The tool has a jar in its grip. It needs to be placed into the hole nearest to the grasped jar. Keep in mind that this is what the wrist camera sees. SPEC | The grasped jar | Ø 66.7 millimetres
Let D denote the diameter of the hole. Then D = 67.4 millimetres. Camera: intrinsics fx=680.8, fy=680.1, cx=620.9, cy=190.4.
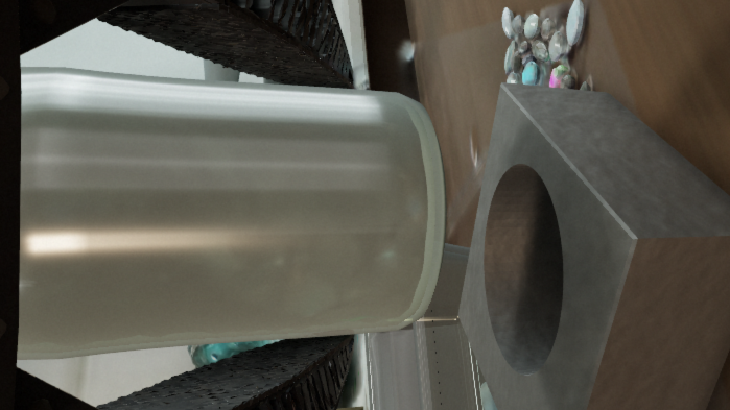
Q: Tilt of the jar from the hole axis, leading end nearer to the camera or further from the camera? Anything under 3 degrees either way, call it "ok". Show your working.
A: If it were straight, the jar would be seen about 76° from end-on
It's seen about 75° from end-on
Its back end leans 76 - 75 = 1° nearer to the camera, so its leading end points further from the camera
=> ok
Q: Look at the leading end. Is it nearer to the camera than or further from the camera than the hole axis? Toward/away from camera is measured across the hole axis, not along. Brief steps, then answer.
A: Leading end at (417, 210), hole at (518, 268)
Gap along the axis ≈ 34.0 mm
Pushed straight in, it lands at (527, 210)
Its miss has a component of 10.5 px nearer to the camera
Scale that way ≈ 1.19 px/mm
Offset = 10.5 / 1.19 = 8.8 mm
=> Nearer
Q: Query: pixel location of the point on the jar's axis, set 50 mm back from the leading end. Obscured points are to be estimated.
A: (215, 211)
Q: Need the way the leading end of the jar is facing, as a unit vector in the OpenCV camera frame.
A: [0.85, 0.01, 0.53]
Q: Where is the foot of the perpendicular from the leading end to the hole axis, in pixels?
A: (410, 273)
